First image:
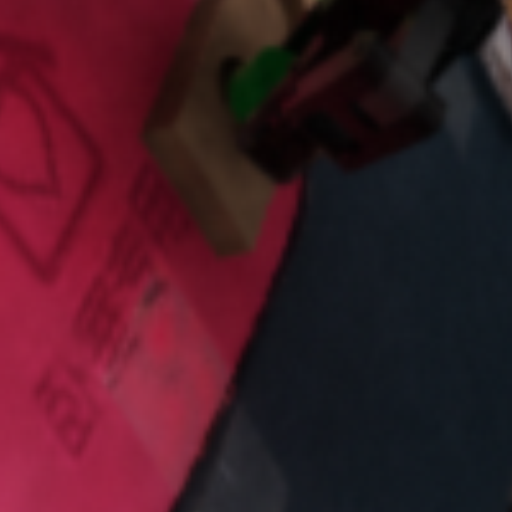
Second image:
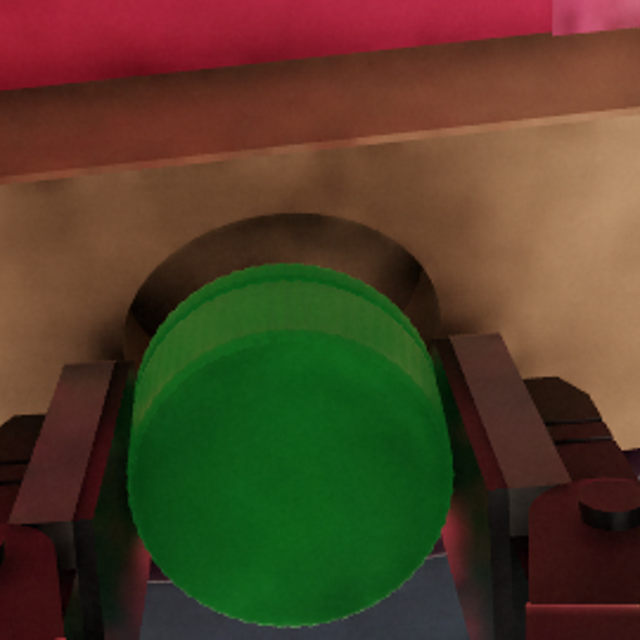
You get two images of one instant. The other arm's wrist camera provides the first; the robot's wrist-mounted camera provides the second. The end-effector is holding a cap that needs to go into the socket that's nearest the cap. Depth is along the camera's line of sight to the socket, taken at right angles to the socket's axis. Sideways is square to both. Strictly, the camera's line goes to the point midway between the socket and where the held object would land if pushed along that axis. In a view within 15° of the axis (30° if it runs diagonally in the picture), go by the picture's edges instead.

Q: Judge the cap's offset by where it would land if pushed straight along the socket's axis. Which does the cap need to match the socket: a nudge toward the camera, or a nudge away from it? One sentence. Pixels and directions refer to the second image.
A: It needs a nudge toward the camera.
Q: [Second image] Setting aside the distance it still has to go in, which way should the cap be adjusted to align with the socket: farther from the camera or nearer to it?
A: Nearer
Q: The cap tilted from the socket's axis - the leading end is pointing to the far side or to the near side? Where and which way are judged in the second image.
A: Far side
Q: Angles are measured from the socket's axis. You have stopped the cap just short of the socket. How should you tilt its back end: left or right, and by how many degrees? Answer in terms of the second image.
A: Right, 2°
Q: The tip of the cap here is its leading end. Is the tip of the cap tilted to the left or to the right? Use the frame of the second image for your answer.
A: The tip is tilted to the right.
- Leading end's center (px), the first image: (265, 114)
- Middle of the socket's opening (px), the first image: (247, 107)
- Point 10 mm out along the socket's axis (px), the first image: (270, 100)
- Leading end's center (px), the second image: (286, 402)
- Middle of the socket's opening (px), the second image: (283, 337)
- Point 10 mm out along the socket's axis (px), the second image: (293, 409)
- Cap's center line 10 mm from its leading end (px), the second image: (289, 450)
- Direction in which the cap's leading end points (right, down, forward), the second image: [-0.02, -0.25, 0.97]
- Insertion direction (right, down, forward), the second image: [-0.10, -0.55, 0.83]
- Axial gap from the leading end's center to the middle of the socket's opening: 5 mm
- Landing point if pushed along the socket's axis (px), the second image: (281, 364)
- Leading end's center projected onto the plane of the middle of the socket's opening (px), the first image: (252, 117)
